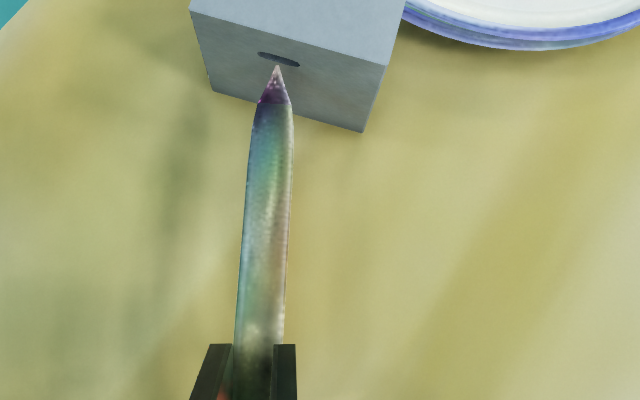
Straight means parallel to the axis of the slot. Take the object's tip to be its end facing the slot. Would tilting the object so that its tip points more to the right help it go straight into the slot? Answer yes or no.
yes
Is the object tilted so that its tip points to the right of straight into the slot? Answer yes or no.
no
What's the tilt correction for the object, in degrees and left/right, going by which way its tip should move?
13° right
